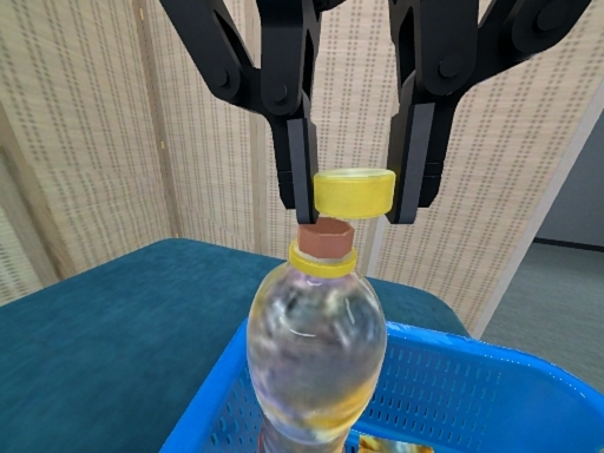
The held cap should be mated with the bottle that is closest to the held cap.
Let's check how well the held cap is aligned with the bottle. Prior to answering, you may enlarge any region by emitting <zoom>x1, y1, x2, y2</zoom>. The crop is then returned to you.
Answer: <zoom>240, 90, 440, 290</zoom>
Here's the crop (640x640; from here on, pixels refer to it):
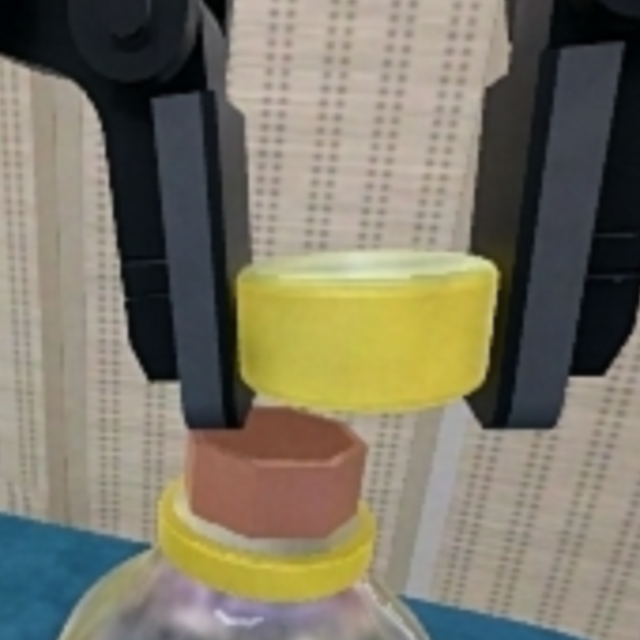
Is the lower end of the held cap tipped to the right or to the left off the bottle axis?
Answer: right
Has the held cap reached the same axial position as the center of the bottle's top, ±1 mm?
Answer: no
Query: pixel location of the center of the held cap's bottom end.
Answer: (356, 375)
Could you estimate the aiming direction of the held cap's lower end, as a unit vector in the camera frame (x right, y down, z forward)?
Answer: [0.06, 0.92, 0.38]
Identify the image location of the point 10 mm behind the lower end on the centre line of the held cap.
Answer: (360, 294)
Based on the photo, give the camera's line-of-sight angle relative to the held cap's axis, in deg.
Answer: 73°
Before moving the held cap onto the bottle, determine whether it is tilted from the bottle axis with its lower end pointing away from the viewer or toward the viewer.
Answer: away
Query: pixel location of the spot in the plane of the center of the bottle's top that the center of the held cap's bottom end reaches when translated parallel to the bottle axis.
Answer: (346, 441)
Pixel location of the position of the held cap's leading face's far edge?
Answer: (354, 346)
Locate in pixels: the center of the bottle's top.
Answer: (274, 432)
